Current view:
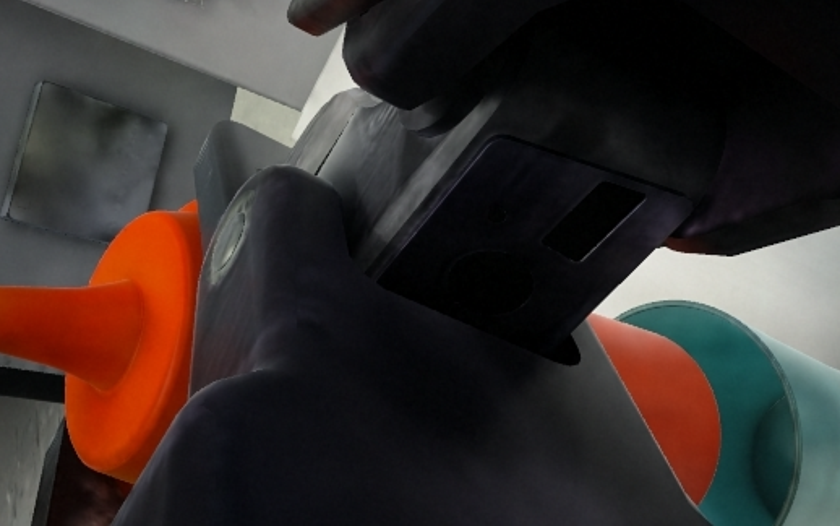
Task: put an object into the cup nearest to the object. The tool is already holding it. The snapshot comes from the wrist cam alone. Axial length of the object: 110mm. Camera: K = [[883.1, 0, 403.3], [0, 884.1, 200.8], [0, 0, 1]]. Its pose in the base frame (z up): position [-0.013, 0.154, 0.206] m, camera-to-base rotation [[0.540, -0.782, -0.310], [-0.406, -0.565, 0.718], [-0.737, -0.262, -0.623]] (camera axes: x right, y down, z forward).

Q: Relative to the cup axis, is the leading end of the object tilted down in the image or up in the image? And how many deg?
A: 1° down

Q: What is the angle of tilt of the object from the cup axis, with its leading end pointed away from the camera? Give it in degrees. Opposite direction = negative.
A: 0

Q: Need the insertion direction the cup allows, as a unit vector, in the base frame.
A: [0.00, 0.00, -1.00]

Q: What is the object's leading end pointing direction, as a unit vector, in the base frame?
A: [0.00, -0.01, -1.00]

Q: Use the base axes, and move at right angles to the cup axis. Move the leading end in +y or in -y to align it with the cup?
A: -y

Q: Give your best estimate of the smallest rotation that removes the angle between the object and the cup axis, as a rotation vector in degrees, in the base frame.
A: [1, 0, 0]

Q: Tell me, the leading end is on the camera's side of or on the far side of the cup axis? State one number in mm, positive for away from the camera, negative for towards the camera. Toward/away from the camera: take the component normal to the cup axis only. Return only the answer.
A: 2.0

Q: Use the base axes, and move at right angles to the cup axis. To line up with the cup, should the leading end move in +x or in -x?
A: +x

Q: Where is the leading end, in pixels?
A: (629, 431)

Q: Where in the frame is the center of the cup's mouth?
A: (663, 435)

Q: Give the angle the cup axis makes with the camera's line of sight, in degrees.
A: 32

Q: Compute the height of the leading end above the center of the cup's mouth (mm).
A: 7.3

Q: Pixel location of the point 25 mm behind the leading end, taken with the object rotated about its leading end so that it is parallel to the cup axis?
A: (532, 415)

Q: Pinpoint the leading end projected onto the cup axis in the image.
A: (639, 431)
